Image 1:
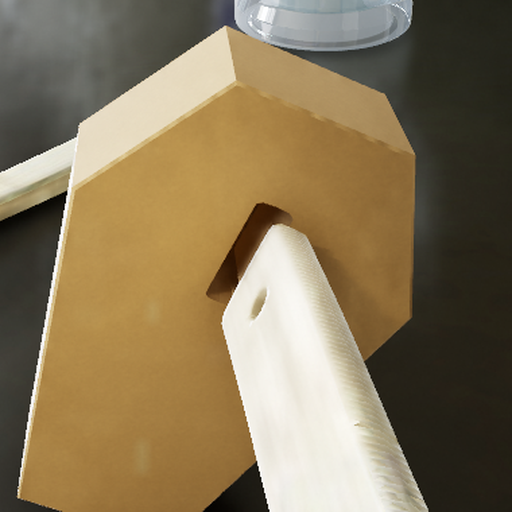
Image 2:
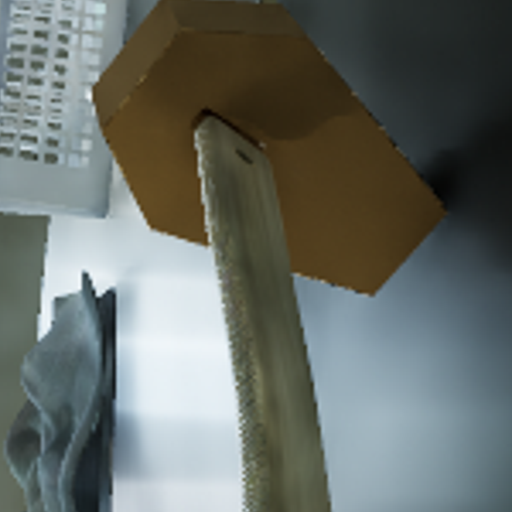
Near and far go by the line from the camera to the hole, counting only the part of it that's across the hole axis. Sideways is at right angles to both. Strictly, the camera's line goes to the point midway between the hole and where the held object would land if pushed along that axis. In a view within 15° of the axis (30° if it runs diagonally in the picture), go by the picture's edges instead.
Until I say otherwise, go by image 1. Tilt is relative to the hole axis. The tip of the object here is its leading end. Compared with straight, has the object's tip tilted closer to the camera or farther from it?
Farther from the camera.
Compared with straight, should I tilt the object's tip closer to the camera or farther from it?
Closer to the camera.
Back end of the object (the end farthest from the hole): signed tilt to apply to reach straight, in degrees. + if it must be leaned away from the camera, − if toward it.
11°
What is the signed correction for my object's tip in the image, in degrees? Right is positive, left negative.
3°
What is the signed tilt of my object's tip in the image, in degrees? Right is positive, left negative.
-3°
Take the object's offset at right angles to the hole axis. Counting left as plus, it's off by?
-2 mm
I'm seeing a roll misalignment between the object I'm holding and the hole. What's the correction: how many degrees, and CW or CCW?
2° CCW
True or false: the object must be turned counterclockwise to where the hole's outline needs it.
True
